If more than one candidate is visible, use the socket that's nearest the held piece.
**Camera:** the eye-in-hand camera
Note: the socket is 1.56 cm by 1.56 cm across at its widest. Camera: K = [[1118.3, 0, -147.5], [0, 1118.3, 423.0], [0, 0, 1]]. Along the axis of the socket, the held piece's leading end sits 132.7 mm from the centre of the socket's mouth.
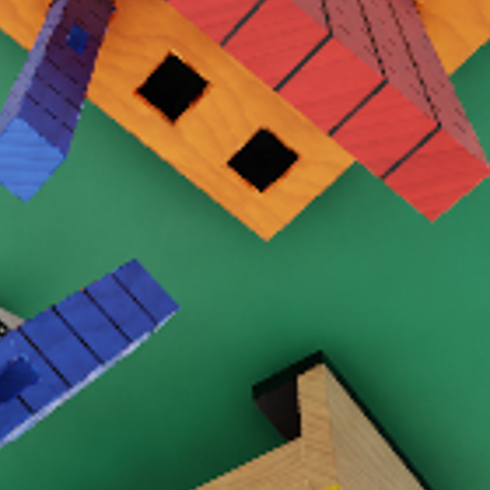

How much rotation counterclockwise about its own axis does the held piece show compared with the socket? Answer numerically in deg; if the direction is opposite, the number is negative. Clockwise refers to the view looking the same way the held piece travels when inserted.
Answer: -1

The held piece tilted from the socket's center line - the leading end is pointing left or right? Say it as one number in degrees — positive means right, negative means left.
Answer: 18

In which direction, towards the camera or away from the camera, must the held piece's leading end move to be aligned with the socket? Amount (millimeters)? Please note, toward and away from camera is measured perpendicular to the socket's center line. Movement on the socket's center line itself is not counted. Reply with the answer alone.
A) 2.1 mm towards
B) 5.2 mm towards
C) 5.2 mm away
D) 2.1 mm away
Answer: A

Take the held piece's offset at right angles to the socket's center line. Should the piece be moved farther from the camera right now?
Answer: No

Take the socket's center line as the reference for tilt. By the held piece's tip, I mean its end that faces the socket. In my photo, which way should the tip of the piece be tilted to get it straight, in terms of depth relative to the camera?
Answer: Toward the camera

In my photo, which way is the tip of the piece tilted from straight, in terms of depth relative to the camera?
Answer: Away from the camera
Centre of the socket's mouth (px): (172, 88)
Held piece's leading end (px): (134, 304)
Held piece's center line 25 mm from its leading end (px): (88, 335)
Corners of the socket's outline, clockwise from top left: (170, 50), (212, 84), (174, 125), (133, 92)
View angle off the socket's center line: 18°
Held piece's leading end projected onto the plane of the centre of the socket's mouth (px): (165, 95)
